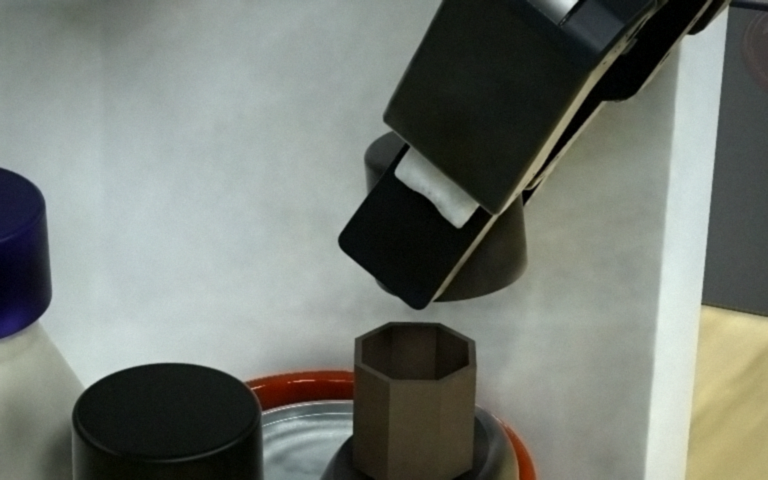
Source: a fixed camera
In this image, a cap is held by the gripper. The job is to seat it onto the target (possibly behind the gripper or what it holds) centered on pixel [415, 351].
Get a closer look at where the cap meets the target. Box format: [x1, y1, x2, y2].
[240, 100, 610, 470]
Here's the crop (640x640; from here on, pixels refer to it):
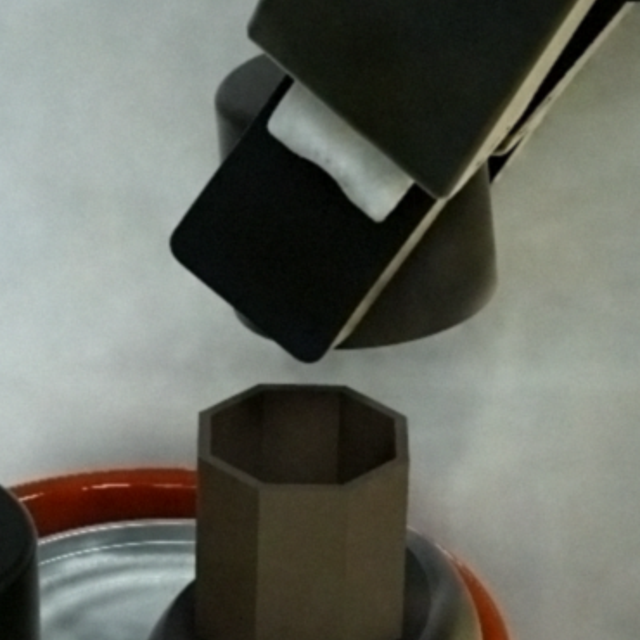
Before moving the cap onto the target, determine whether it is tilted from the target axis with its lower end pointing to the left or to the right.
right
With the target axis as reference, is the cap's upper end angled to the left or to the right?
left
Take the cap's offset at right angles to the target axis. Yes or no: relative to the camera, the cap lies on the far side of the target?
Yes
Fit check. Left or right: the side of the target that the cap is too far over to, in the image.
Right
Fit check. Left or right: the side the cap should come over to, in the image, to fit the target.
Left
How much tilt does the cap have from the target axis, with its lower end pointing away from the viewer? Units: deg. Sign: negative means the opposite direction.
-5
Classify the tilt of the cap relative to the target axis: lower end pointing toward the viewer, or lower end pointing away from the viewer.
toward
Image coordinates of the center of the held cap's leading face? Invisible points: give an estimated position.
(365, 294)
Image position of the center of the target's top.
(303, 435)
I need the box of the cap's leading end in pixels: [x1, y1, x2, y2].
[234, 240, 499, 351]
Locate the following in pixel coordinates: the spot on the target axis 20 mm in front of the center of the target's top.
(307, 278)
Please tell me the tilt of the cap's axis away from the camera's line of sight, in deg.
66
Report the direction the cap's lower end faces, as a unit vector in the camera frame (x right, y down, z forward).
[0.11, 0.91, 0.39]
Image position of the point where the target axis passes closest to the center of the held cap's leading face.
(305, 348)
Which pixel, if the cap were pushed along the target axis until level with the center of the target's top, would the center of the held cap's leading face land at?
(363, 380)
